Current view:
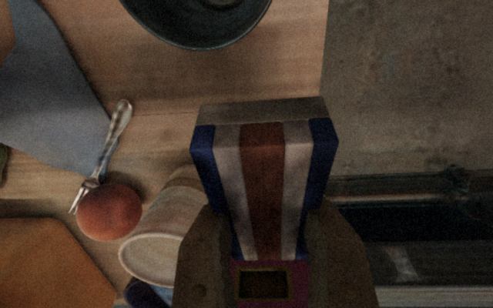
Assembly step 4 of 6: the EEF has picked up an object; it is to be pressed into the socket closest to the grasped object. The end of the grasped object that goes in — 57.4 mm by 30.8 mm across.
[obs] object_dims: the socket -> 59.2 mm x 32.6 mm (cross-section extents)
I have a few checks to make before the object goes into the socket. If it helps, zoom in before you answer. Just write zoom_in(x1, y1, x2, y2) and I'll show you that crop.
zoom_in(130, 8, 430, 308)
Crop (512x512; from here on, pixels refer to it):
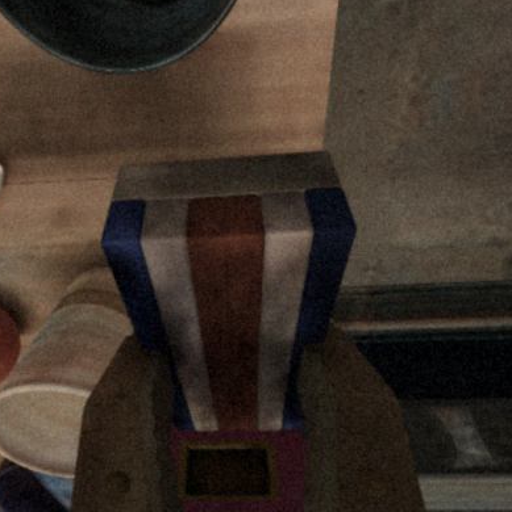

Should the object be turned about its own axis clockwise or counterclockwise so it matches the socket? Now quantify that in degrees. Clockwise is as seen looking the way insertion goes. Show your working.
Across its leading end, its midline runs from [177, 399] to [297, 396]
Matched to the socket, that would run from [177, 399] to [297, 396]
So it's rolled about 0°
=> 0°

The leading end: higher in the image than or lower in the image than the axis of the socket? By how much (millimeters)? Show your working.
Leading end at [236, 397], socket at [227, 469]
Gap along the axis ≈ 128.9 mm
Pushed straight in, it lands at [242, 471]
Its miss has a component of 2.5 px down in the image
Scale that way ≈ 1.55 px/mm
Offset = 2.5 / 1.55 = 1.6 mm
=> lower, 1.6 mm
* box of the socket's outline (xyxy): [185, 444, 271, 495]
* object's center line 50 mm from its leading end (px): [233, 346]
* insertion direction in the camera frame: [0.10, 0.68, 0.73]
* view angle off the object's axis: 22°
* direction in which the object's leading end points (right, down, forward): [0.09, 0.68, 0.73]
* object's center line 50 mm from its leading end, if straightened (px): [232, 345]
